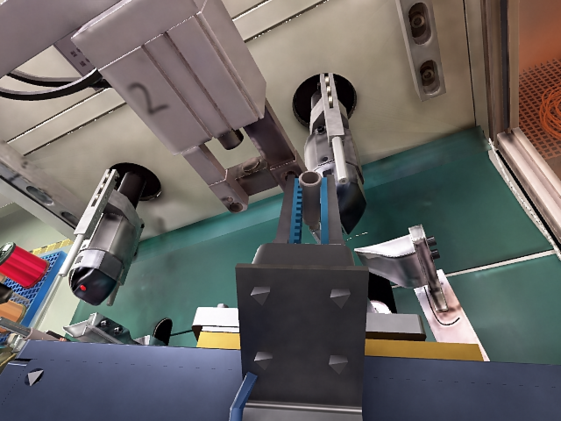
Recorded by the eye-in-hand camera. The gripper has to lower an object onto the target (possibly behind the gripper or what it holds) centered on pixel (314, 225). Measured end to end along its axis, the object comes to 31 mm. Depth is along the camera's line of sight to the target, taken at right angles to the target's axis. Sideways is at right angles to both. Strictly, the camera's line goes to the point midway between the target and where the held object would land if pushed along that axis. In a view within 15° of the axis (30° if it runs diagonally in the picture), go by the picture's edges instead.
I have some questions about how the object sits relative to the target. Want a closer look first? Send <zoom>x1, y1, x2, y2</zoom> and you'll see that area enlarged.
<zoom>240, 160, 340, 260</zoom>
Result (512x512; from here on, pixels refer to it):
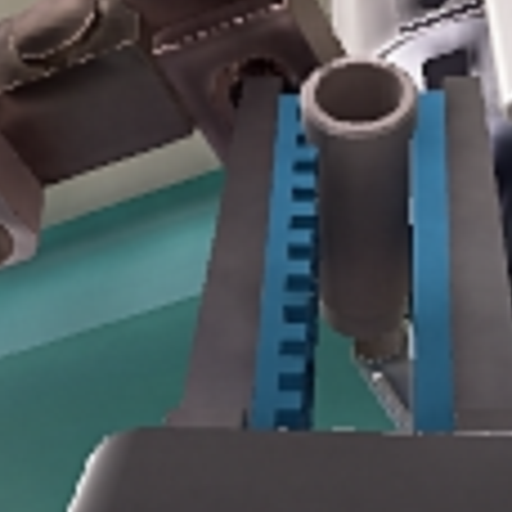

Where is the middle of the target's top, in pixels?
(379, 337)

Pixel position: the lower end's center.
(363, 305)

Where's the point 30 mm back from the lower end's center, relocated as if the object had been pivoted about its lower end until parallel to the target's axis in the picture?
(242, 116)

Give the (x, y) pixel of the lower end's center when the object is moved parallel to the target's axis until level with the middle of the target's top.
(380, 331)

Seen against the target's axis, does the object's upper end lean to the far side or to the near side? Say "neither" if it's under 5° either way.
near side

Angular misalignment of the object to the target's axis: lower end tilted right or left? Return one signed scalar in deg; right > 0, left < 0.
-20

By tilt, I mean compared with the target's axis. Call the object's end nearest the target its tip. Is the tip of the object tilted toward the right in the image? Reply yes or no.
no
